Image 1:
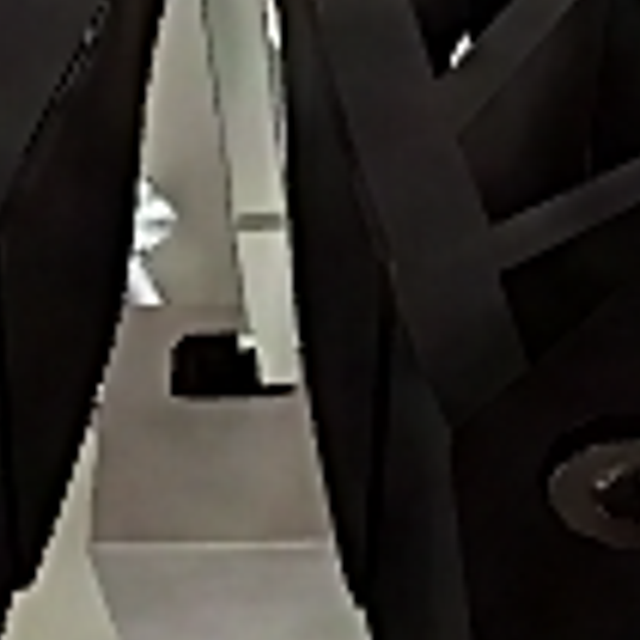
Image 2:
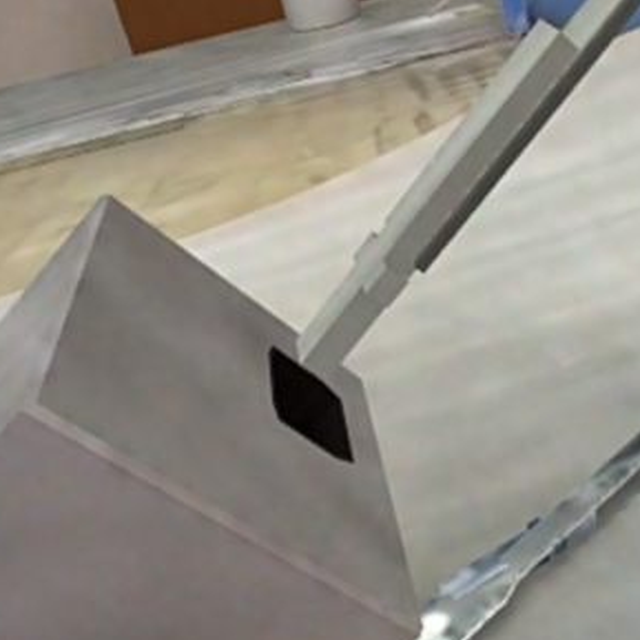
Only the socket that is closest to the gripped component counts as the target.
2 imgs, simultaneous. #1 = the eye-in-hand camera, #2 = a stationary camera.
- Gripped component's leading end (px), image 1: (279, 373)
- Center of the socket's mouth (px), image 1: (233, 364)
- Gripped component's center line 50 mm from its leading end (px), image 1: (244, 93)
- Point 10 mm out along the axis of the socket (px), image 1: (223, 312)
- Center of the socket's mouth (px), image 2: (309, 403)
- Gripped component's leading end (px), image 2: (311, 360)
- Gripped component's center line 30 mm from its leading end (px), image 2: (555, 50)
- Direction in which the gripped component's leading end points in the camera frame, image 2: [-0.61, 0.72, 0.33]
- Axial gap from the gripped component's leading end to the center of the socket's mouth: 5.6 mm
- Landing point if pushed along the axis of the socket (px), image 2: (267, 405)
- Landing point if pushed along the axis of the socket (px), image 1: (283, 401)

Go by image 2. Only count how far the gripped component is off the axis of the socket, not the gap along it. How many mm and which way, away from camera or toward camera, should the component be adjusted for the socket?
7.1 mm away from the camera.

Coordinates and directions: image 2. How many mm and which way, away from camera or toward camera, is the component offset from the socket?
7.1 mm toward the camera.

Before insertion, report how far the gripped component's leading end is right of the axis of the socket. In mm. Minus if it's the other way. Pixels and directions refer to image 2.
-2.5

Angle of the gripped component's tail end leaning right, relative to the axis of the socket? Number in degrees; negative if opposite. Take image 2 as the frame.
-5

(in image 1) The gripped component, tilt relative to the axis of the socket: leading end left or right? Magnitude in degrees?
0°

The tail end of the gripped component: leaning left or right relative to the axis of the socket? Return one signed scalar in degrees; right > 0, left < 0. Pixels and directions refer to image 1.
0

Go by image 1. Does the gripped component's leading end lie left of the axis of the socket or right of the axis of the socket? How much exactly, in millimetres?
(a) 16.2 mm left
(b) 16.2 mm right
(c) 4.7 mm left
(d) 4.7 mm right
d

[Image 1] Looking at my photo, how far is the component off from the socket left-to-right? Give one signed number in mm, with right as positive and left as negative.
+4.7 mm
